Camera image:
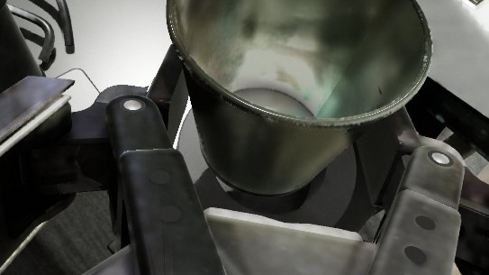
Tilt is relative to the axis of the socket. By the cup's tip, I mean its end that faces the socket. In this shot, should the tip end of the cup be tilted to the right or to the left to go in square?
It should be tilted to the left.
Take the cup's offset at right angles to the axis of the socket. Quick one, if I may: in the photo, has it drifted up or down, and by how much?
Down, 7.9 mm
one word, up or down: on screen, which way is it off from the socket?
down
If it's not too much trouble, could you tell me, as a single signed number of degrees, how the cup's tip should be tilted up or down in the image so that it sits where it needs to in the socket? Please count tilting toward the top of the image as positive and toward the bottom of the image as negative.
+10°
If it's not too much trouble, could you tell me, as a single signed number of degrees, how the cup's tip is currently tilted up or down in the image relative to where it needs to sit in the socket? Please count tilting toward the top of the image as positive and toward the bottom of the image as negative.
-10°
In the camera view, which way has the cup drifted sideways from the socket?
To the left
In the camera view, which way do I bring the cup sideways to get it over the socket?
To the right
